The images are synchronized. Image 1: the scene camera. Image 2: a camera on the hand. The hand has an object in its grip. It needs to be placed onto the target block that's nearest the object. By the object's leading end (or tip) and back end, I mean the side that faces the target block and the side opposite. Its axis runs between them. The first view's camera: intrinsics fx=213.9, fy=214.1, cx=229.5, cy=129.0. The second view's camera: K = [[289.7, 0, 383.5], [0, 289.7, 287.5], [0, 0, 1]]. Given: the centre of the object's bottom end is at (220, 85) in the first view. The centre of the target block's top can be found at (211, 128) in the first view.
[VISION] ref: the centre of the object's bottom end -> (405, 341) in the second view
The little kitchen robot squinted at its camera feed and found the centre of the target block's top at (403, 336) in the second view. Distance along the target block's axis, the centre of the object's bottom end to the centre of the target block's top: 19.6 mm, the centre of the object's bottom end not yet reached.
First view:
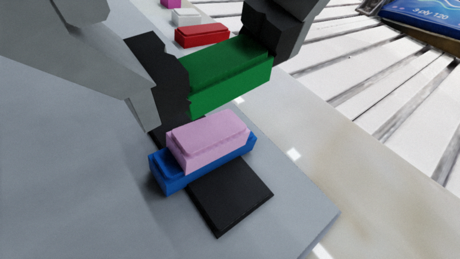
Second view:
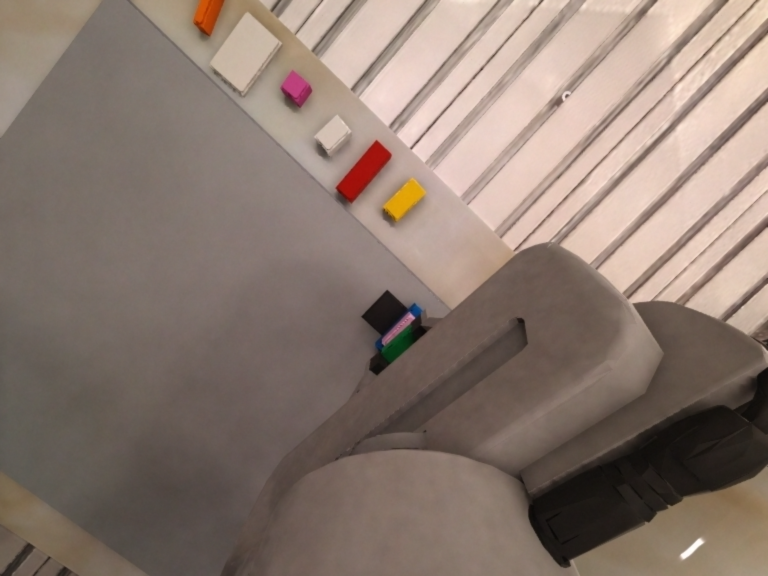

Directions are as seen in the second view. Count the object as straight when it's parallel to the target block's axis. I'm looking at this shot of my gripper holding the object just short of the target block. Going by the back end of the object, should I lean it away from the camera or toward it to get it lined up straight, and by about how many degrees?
Toward the camera, 5°
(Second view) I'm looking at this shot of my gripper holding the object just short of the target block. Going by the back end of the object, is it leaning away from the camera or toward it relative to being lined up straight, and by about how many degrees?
Away from the camera, 5°
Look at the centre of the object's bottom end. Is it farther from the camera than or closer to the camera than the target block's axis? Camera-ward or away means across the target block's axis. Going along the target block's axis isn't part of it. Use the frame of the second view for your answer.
closer
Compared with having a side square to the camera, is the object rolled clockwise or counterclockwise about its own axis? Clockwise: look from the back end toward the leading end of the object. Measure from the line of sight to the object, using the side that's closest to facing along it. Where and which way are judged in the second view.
clockwise
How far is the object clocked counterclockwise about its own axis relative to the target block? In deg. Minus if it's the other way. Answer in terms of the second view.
-1
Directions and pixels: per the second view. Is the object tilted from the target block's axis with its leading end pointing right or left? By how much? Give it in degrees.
11° right
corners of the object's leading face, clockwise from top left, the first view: (168, 91), (242, 58), (269, 80), (192, 121)
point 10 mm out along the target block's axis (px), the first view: (214, 110)
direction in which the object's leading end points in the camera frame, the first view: [-0.01, 0.60, 0.80]
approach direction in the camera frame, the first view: [-0.20, 0.67, 0.72]
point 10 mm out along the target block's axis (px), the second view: (404, 340)
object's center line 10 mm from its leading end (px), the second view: (404, 348)
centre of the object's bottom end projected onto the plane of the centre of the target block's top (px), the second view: (403, 333)
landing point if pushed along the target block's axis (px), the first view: (212, 124)
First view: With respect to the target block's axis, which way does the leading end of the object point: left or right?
right
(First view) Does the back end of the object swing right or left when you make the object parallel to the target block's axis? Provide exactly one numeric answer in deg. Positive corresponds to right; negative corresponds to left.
10
